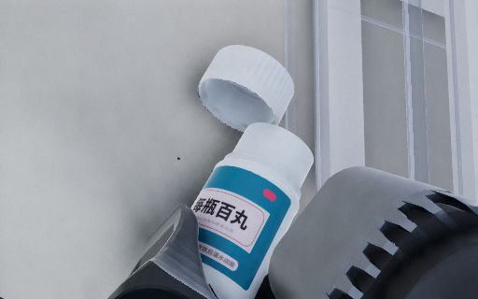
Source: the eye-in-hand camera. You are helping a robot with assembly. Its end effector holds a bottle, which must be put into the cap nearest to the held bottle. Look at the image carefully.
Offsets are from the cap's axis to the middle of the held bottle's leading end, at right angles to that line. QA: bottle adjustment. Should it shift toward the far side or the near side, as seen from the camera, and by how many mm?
Near side, 7.9 mm
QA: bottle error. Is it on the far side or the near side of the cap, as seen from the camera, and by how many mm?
Far side, 7.9 mm
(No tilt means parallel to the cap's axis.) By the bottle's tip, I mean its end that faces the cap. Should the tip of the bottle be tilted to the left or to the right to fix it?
The tip should be tilted to the left.
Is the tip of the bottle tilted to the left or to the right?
The tip is tilted to the right.
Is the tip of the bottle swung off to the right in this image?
Yes.
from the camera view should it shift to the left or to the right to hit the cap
to the left
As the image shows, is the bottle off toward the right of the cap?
Yes
